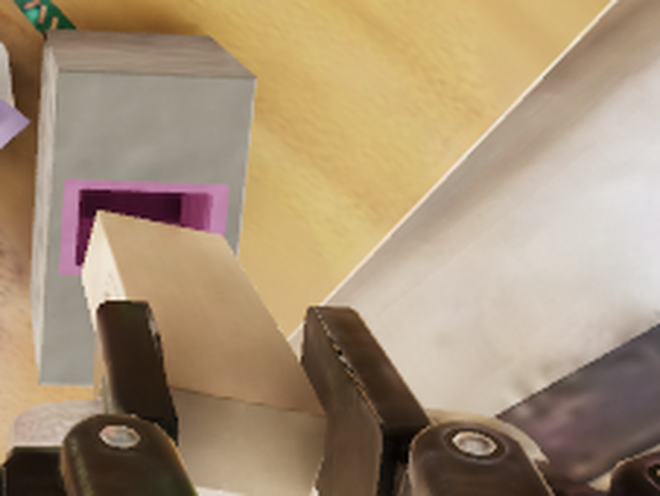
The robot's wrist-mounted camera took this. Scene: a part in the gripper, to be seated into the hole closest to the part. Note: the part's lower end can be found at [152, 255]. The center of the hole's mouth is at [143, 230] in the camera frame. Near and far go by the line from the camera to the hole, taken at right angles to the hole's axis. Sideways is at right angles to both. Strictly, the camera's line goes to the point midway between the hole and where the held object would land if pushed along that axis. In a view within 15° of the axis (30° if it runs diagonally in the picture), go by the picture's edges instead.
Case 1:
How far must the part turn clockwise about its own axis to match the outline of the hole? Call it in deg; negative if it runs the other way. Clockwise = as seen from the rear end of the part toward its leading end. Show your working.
Across its leading end, its midline runs from [89, 242] to [214, 267]
Matched to the hole, that would run from [87, 253] to [216, 257]
So it's rolled about 10° clockwise
=> -10

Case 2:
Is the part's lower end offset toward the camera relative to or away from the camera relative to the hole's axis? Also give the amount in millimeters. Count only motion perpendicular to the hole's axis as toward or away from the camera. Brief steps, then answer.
Leading end at [152, 255], hole at [143, 230]
Gap along the axis ≈ 32.2 mm
Pushed straight in, it lands at [131, 204]
Its miss has a component of 28.2 px toward the camera
Scale that way ≈ 4.33 px/mm
Offset = 28.2 / 4.33 = 6.5 mm
=> toward, 6.5 mm

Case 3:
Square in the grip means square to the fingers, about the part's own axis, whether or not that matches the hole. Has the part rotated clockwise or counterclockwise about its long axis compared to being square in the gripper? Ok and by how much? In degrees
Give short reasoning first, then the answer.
Across its leading end, its midline runs from [89, 242] to [214, 267]
Square in the fingers, that would run from [87, 254] to [216, 256]
So it's rolled about 11° clockwise
=> clockwise, 11°
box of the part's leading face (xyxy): [80, 209, 223, 300]
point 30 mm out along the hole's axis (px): [163, 279]
